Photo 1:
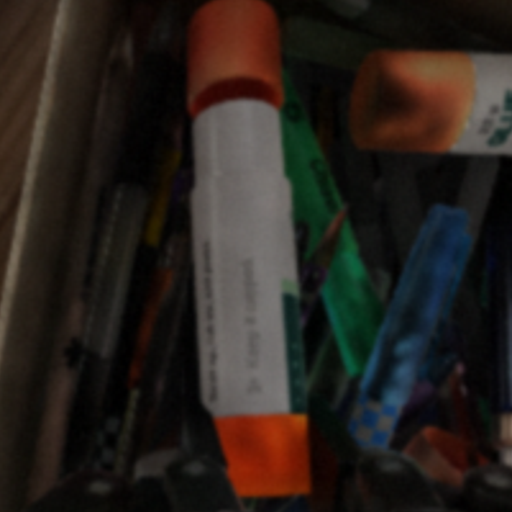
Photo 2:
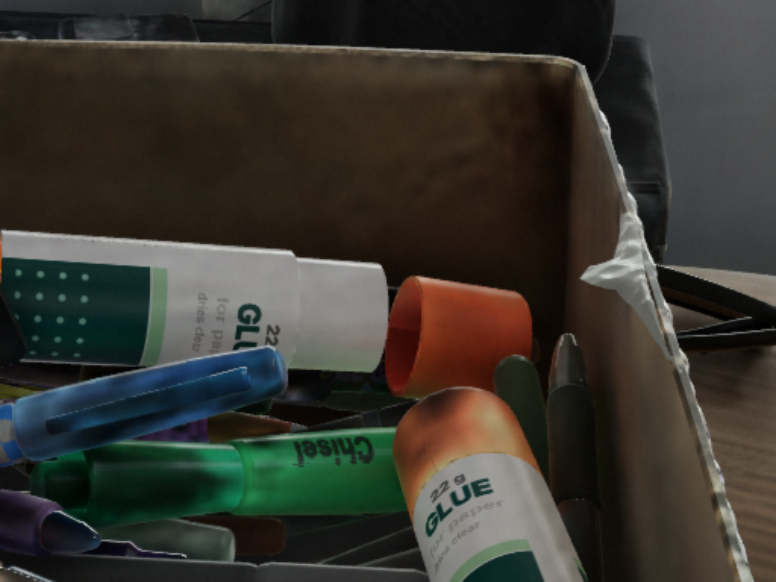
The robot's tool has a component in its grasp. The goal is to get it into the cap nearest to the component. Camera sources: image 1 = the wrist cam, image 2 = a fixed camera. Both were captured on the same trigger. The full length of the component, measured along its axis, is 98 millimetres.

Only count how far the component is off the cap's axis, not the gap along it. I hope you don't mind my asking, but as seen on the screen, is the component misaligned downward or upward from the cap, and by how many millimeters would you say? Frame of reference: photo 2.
Upward, 3.0 mm
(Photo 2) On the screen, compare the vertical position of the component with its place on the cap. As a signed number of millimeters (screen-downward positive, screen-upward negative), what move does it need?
+3.0 mm
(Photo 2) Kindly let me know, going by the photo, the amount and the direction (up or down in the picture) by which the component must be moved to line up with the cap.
Down, 3.0 mm
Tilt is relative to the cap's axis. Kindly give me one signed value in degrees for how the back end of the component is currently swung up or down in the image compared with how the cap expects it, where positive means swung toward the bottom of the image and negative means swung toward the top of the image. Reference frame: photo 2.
+4°
